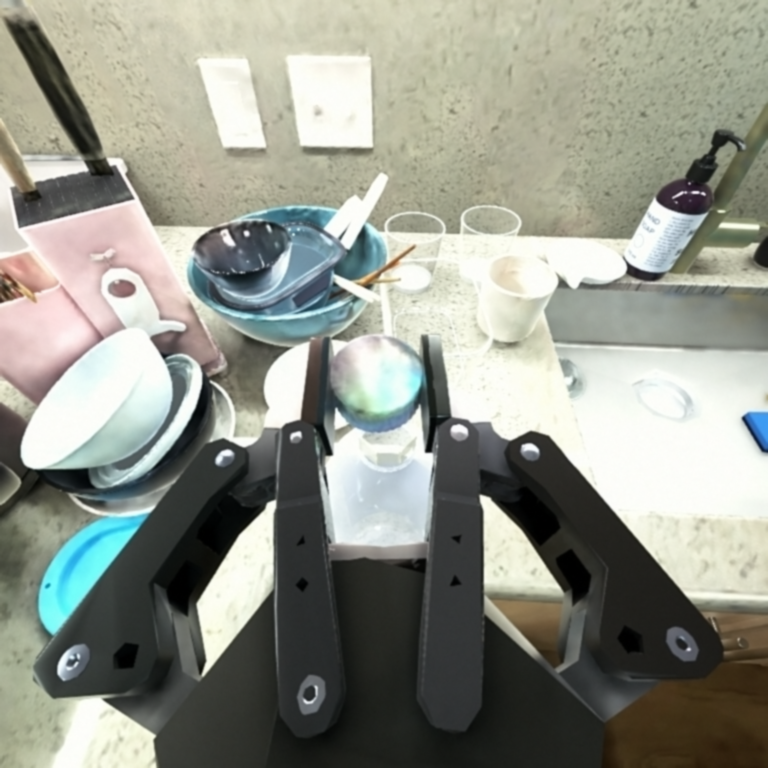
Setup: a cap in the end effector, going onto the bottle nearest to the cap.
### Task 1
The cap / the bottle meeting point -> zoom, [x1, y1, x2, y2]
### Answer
[240, 340, 440, 540]
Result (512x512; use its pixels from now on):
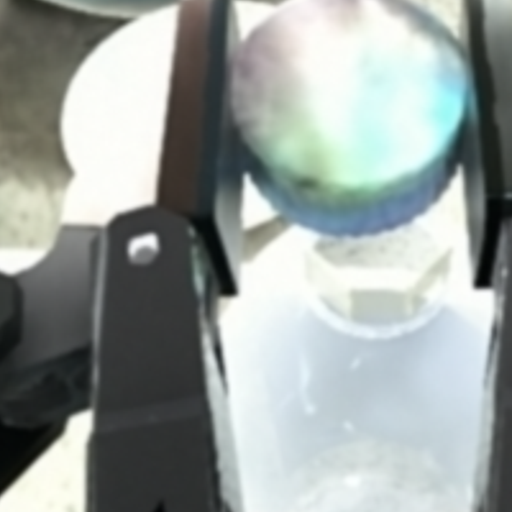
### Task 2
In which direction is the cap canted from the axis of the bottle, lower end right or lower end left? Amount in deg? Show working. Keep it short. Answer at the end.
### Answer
Lower end at (352, 133)
10 mm back along its center line: (351, 99)
If it were straight, that would be at (351, 90)
The difference has a component of 0.2 px right
At about 7.11 px/mm, that's 0.2 / 7.11 = 0.0 mm
Its rear end leans asin(0.0 / 10) = 0° that way
Answer: 0°
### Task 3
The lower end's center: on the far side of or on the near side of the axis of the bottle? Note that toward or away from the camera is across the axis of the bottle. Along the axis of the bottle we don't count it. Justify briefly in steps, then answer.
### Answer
Lower end at (352, 133), bottle at (376, 221)
Gap along the axis ≈ 34.2 mm
Pushed straight on, it lands at (354, 251)
Its miss has a component of 30.1 px to the near side
Scale that way ≈ 4.83 px/mm
Offset = 30.1 / 4.83 = 6.2 mm
Answer: Near side
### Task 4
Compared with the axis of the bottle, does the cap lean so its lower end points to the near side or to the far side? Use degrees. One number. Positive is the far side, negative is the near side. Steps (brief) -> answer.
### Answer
If it were straight, the cap would be seen about 37° from end-on
It's seen about 29° from end-on
Its rear end leans 37 - 29 = 8° to the near side, so its lower end points to the far side
Answer: 8
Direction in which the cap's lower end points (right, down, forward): [-0.01, 0.50, 0.87]
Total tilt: 9°
